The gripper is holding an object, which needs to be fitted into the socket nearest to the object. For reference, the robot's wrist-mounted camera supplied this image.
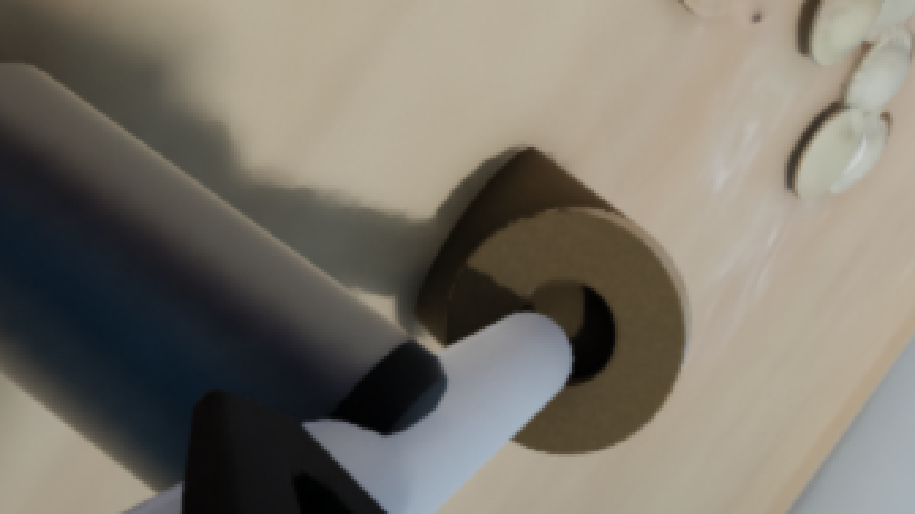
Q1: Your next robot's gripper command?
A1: Shift the object 9 mm right and 6 mm up in the image. Then push it straight in.
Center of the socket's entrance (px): (562, 333)
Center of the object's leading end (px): (527, 357)
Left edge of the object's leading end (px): (483, 356)
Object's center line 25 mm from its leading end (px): (505, 373)
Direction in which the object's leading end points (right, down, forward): [0.15, 0.01, 0.99]
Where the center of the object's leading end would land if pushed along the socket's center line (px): (529, 355)
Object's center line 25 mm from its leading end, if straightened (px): (505, 375)
